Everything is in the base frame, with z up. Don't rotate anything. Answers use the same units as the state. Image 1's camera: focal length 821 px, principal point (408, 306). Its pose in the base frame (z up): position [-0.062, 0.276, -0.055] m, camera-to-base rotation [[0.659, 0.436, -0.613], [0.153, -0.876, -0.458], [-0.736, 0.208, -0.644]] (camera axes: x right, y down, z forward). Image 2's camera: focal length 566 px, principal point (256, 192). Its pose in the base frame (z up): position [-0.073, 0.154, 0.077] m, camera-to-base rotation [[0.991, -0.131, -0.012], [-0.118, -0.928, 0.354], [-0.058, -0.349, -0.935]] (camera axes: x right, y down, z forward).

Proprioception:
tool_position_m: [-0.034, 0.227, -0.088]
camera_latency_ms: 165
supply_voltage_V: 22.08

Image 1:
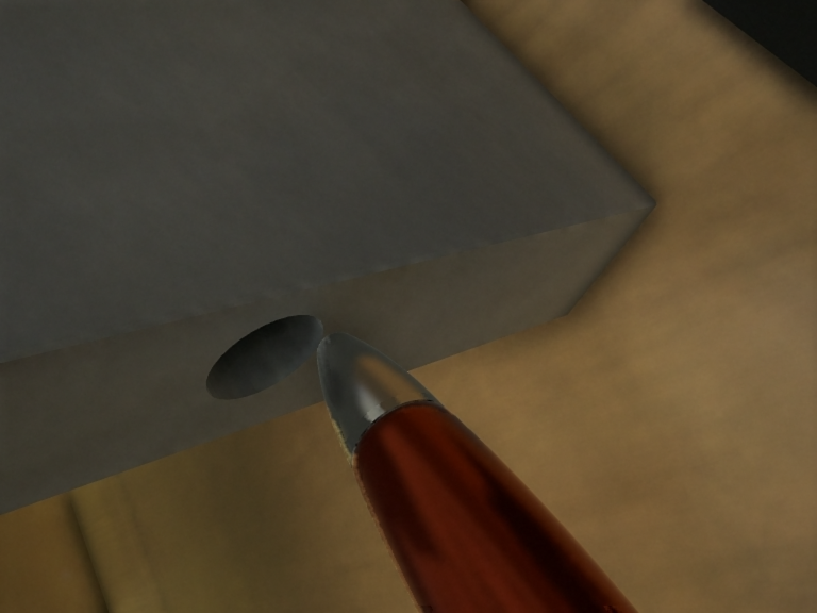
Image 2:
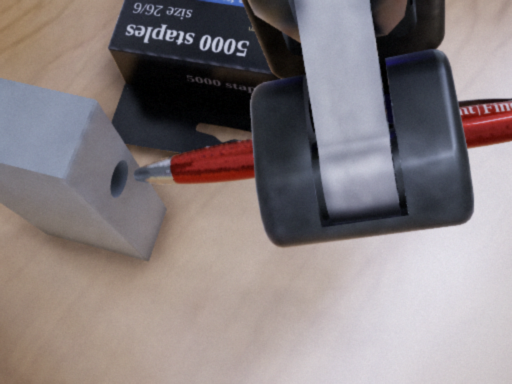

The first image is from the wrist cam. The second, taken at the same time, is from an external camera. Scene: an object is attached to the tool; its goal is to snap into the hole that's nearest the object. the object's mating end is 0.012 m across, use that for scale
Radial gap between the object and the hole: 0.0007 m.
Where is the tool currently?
[-0.034, 0.227, -0.088]
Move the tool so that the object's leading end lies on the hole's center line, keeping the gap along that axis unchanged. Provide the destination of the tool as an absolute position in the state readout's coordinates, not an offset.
[-0.036, 0.223, -0.083]
